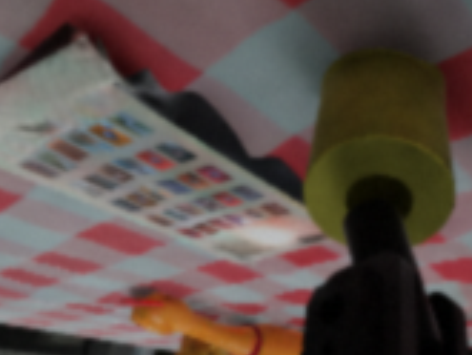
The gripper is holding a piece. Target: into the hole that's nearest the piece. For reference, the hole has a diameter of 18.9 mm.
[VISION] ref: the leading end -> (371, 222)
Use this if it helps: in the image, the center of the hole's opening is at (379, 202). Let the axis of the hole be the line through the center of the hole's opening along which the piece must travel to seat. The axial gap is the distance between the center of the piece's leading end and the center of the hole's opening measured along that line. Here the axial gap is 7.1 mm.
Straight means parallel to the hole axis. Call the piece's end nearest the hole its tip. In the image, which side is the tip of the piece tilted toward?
Left
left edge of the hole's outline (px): (344, 200)
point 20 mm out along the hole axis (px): (377, 255)
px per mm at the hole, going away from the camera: 2.7
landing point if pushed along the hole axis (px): (372, 204)
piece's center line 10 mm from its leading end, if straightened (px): (370, 249)
